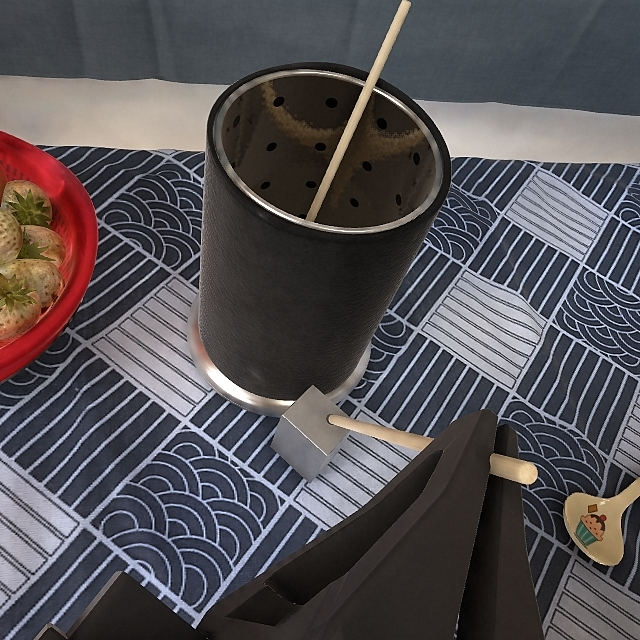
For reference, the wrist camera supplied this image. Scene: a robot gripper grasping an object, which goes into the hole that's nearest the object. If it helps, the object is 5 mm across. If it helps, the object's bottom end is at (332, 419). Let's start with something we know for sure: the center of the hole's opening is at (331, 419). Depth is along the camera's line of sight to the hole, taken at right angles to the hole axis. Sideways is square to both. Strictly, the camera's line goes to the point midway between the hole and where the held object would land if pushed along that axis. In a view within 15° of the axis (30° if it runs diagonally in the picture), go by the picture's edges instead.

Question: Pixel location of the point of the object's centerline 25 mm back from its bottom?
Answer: (342, 422)
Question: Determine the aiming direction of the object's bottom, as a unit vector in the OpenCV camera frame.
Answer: [-0.17, 0.11, 0.98]
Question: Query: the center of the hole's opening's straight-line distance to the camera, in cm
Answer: 30.8 cm
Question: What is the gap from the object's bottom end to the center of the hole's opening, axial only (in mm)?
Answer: 1
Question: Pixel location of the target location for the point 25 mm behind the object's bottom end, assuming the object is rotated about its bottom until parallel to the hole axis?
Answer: (343, 400)
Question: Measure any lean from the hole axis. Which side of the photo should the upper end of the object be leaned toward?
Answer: The left.
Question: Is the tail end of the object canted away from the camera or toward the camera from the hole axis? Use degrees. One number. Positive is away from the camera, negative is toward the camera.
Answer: -22
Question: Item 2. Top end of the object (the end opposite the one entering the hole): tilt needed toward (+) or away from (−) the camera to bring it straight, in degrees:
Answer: -22°
